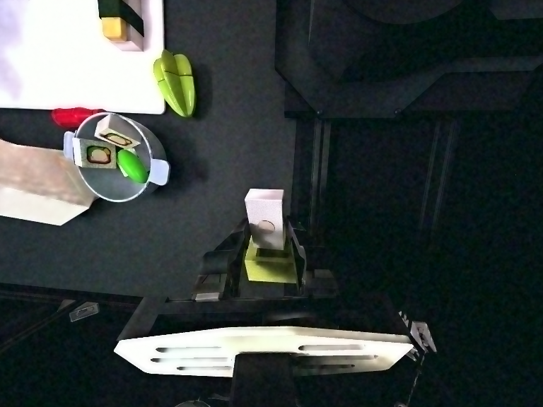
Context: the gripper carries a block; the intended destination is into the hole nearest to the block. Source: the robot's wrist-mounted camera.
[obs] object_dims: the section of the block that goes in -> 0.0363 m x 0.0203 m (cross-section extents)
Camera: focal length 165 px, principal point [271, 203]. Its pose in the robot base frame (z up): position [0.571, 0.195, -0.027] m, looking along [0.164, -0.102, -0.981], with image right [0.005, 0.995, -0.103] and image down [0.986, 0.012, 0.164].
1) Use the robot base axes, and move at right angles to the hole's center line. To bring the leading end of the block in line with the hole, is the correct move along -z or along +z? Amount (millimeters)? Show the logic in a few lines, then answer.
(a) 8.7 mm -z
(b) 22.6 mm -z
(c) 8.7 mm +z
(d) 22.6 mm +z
Move right ≈ 2.6 mm, along [-0.06, 0.99, -0.13]
Move to the far side ≈ -10.0 mm, along [-0.42, -0.15, -0.90]
z: 2.6 × -0.13 + -10.0 × -0.9 = 8.7 mm
Final answer: c

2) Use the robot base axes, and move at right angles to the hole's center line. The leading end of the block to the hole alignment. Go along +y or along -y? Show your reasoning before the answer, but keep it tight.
Move right ≈ 2.6 mm, along [-0.06, 0.99, -0.13]
Move to the far side ≈ -10.0 mm, along [-0.42, -0.15, -0.90]
y: 2.6 × 0.99 + -10.0 × -0.15 = 4.1 mm
Final answer: +y

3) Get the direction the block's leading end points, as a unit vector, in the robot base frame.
[0.90, 0.02, -0.43]

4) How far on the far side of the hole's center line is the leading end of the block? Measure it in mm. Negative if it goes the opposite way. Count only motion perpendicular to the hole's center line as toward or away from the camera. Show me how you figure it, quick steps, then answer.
Leading end at [270, 242], hole at [272, 249]
Gap along the axis ≈ 1.4 mm
Pushed straight in, it lands at [270, 243]
Its miss has a component of 6.5 px to the far side
Scale that way ≈ 0.65 px/mm
Offset = 6.5 / 0.65 = 10.0 mm
Final answer: 10.0

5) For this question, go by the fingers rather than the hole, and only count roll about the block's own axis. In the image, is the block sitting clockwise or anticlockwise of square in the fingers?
clockwise

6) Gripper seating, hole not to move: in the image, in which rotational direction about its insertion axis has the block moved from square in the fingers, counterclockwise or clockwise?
Clockwise

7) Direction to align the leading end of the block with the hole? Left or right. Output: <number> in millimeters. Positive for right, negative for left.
2.6

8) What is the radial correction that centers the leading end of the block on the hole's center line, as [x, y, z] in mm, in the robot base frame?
[4.0, 4.1, 8.6]

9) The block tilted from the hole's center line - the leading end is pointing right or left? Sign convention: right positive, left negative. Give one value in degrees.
1

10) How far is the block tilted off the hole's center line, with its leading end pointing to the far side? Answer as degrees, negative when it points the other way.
0

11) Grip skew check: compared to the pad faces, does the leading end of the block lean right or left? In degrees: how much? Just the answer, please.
right, 2°
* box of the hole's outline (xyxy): [255, 242, 288, 258]
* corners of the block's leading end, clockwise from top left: [257, 235], [285, 237], [284, 250], [253, 247]
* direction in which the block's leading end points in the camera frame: [0.07, 0.82, 0.57]
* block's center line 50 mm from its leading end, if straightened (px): [267, 209]
